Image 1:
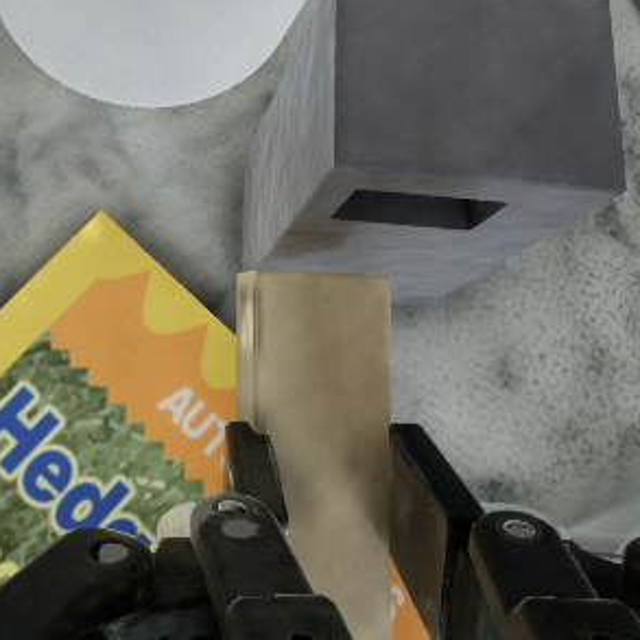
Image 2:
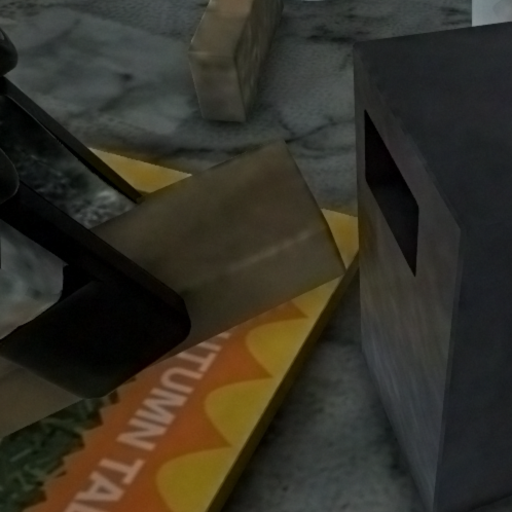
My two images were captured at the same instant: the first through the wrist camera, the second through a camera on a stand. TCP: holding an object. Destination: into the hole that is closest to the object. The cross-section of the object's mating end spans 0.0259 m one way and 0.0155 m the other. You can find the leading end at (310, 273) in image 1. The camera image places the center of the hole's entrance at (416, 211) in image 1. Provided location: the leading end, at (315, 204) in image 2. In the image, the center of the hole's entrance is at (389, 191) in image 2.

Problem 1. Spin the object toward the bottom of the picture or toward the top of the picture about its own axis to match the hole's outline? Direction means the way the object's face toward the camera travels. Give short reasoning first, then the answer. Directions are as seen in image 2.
Across its leading end, its midline runs from (293, 161) to (339, 250)
Matched to the hole, that would run from (294, 164) to (338, 248)
So it's rolled about 4° toward the bottom of the picture
=> up
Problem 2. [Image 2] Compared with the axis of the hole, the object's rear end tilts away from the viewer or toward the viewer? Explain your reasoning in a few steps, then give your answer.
If it were straight, the object would be seen about 81° from end-on
It's seen about 87° from end-on
Its rear end leans 87 - 81 = 6° away from the viewer, so its leading end points toward the viewer
=> away
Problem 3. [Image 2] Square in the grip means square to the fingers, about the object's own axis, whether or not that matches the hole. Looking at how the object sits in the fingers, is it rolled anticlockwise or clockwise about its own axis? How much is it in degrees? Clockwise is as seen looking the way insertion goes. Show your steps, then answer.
Across its leading end, its midline runs from (293, 161) to (339, 250)
Square in the fingers, that would run from (295, 168) to (337, 244)
So it's rolled about 8° clockwise
=> clockwise, 8°
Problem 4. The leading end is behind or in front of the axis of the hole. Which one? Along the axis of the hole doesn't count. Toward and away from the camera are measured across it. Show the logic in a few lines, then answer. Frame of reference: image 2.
Image 2: leading end at (315, 204), hole at (389, 191)
Image 1: leading end at (310, 273), hole at (416, 211)
Let g be the gap along the axis, d the offset away from image 2's camera, and s the offset downward in image 2
s ≈ -0.5 mm
In image 2 it looks 14.2 mm out along the axis: 0.97 g + 0.25 d = 14.2
In image 1 it looks -19.2 mm across the axis (right is positive): -0.93 d + 0.38 s = -19.2
Solving: g = 9.4 mm, d = 20.4 mm
=> behind
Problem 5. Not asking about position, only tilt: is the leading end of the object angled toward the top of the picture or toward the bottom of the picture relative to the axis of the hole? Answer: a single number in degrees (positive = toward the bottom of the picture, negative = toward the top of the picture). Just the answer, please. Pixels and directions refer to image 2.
-12
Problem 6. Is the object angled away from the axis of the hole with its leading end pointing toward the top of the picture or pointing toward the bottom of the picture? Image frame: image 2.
up
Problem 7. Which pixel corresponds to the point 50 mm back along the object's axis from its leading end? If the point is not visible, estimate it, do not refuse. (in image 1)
(306, 544)
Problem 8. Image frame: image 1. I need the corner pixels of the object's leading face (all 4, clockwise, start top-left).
(235, 272), (254, 270), (391, 274), (360, 276)
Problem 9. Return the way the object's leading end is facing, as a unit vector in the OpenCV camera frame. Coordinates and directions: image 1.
[0.02, -1.00, 0.05]
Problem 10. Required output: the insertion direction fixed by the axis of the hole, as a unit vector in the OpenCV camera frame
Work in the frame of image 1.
[0.06, -0.96, 0.28]
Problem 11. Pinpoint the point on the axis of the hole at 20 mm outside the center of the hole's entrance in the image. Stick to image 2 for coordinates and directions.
(270, 216)
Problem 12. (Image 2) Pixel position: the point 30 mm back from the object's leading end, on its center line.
(161, 271)
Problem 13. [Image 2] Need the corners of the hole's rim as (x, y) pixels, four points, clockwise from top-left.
(364, 106), (419, 206), (415, 279), (365, 179)
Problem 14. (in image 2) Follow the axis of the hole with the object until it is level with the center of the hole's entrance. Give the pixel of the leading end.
(362, 194)
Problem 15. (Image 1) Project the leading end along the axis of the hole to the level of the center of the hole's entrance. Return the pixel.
(311, 226)
